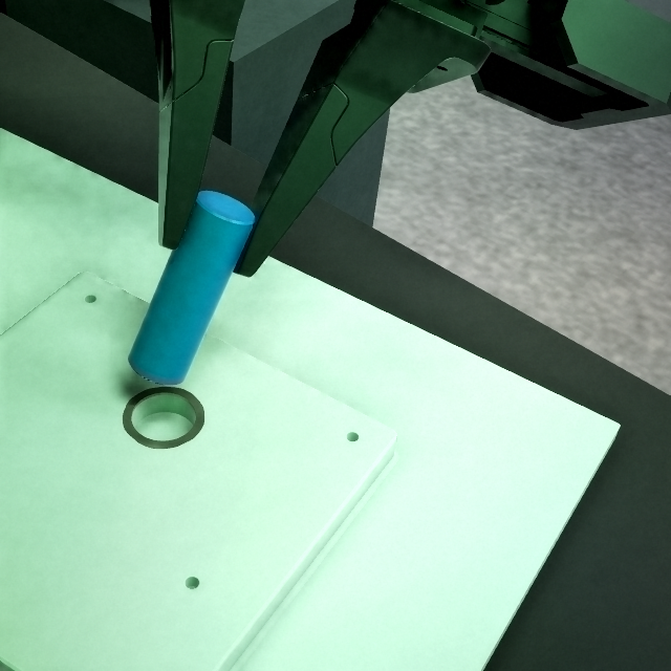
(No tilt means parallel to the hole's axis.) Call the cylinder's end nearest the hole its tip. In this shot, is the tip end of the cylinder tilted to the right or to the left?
It's tilted to the left.
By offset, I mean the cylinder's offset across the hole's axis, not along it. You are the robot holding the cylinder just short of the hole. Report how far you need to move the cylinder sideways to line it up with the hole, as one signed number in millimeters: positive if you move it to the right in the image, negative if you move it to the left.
+1.6 mm
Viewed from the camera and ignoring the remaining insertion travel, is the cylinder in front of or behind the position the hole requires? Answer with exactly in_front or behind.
behind
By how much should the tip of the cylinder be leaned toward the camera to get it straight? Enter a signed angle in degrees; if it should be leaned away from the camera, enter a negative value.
-15°
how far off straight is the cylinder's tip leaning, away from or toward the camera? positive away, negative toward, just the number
-15°
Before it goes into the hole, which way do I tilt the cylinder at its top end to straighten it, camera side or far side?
Camera side
